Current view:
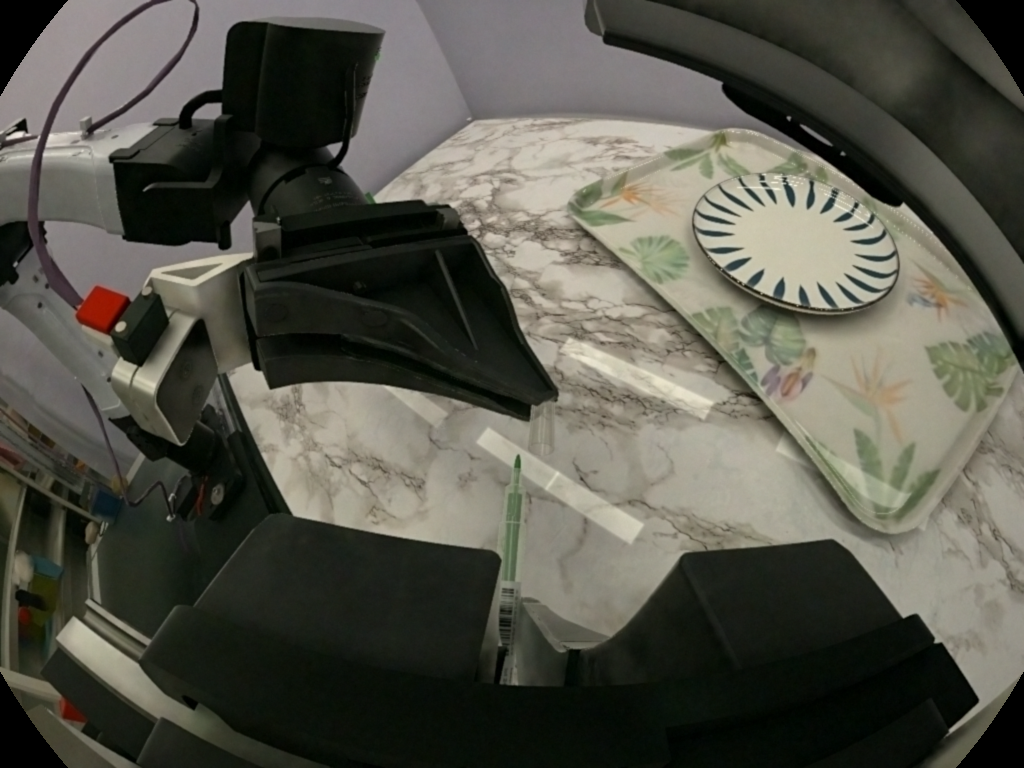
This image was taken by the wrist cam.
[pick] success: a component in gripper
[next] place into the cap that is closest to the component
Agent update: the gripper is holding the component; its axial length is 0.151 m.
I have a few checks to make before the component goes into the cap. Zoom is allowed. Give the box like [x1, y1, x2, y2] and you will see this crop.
[470, 420, 570, 520]
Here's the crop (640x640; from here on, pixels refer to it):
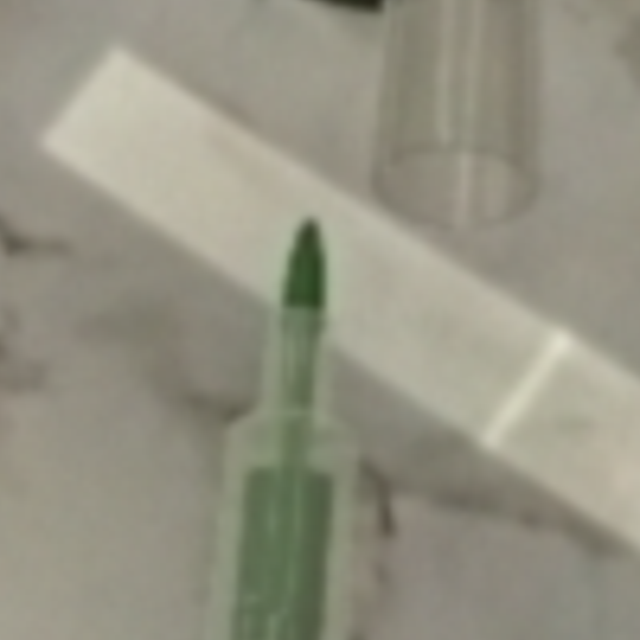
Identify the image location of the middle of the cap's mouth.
[455, 187]
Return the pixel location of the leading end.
[310, 217]
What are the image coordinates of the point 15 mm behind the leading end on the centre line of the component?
[291, 460]
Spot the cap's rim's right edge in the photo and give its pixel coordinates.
[525, 192]
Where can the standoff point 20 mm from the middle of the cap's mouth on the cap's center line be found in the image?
[437, 491]
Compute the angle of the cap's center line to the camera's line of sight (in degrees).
60
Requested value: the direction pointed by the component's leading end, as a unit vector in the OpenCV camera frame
[0.08, -0.88, 0.46]
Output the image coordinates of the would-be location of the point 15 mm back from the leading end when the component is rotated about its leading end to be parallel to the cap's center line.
[290, 443]
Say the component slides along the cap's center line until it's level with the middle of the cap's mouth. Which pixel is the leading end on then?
[313, 181]
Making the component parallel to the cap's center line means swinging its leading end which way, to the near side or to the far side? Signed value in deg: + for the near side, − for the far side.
-11
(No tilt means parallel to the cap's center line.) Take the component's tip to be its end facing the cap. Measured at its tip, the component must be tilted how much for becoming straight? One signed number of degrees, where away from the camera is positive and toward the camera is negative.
+11°
